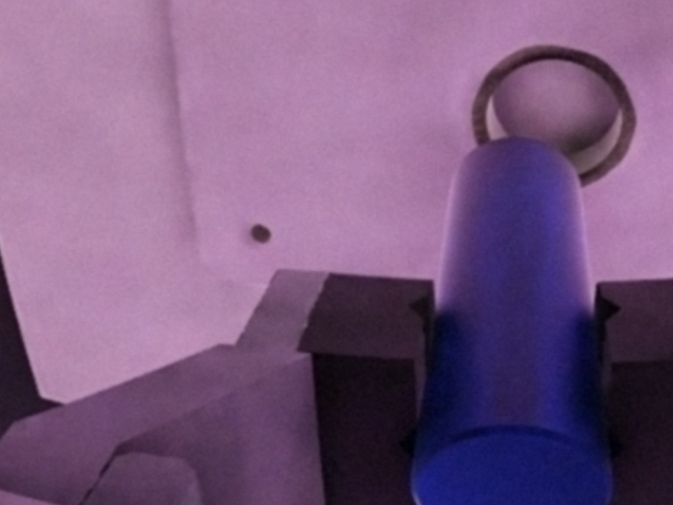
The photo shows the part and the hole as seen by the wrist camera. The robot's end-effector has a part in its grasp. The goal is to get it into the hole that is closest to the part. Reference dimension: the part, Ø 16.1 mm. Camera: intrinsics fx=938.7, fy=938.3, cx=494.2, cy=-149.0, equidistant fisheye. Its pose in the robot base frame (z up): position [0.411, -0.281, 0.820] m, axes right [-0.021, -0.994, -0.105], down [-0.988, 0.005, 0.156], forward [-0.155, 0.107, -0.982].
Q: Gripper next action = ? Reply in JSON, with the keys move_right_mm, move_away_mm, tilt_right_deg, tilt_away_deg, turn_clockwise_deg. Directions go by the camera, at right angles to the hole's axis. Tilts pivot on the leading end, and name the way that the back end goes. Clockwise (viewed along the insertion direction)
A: {"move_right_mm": 3.6, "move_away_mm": -3.0, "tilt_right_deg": -4, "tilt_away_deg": -1, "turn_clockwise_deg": 0}
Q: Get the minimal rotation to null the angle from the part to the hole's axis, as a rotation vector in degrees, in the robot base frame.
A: [-4, 1, 0]
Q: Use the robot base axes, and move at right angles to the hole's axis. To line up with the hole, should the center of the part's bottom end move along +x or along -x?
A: +x
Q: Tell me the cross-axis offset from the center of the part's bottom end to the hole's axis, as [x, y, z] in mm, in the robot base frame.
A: [2.6, -4.0, 0.0]
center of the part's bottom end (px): [515, 191]
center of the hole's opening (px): [553, 122]
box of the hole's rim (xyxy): [485, 59, 621, 180]
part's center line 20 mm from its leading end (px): [514, 287]
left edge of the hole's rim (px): [485, 113]
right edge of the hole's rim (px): [621, 130]
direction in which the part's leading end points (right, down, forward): [0.03, -0.18, 0.98]
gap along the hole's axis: 15 mm
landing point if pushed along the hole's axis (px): [524, 138]
